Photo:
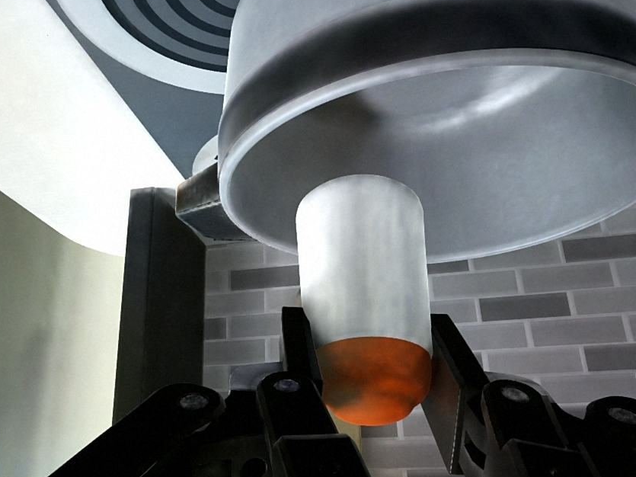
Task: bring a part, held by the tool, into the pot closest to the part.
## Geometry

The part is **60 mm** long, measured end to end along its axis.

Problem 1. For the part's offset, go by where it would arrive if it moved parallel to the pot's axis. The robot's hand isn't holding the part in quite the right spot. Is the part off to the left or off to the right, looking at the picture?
It's off to the left.
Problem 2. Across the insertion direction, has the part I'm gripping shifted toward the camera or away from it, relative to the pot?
It has shifted toward the camera.
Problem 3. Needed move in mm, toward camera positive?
-7 mm
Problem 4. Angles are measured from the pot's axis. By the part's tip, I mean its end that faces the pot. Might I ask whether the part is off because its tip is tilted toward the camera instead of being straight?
No
